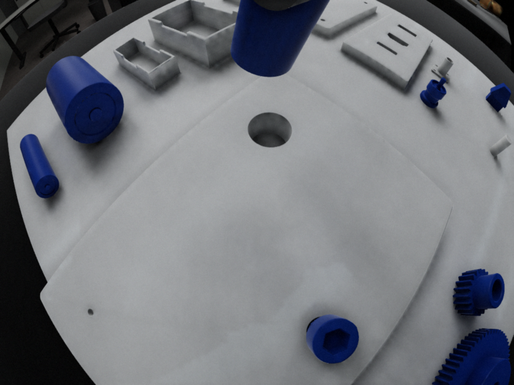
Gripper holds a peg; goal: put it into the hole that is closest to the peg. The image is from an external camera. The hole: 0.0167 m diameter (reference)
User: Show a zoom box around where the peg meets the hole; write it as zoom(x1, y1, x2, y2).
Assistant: zoom(160, 0, 380, 220)
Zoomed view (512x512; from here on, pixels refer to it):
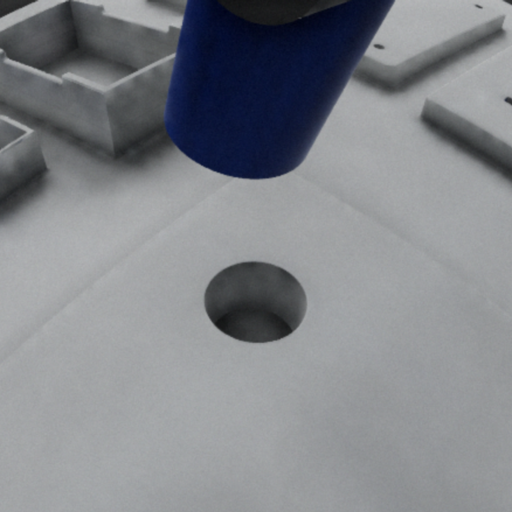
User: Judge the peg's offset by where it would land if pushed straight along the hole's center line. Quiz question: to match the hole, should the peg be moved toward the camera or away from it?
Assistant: Away from it
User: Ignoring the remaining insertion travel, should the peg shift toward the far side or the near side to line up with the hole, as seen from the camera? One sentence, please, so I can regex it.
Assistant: It should shift toward the far side.
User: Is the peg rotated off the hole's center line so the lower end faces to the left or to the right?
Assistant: left
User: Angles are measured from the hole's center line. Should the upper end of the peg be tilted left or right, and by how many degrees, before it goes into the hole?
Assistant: Left, 12.8 degrees
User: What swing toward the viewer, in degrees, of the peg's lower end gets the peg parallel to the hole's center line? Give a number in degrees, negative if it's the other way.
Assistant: +9.8
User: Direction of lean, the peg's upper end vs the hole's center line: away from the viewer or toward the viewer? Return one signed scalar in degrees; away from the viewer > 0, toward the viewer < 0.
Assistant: -9.8
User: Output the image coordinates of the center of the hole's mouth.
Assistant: [256, 299]
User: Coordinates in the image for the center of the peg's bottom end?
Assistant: [237, 126]
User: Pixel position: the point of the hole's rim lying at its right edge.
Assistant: [307, 303]
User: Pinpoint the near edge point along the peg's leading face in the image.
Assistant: [230, 179]
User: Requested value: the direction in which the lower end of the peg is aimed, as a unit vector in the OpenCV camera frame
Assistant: [-0.22, 0.19, 0.96]
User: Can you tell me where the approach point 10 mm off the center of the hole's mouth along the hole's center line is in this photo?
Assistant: [259, 259]
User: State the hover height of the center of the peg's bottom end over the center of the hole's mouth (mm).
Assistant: 36.9 mm
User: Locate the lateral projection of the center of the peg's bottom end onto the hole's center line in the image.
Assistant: [272, 109]
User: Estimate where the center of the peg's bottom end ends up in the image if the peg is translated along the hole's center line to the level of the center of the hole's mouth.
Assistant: [232, 318]
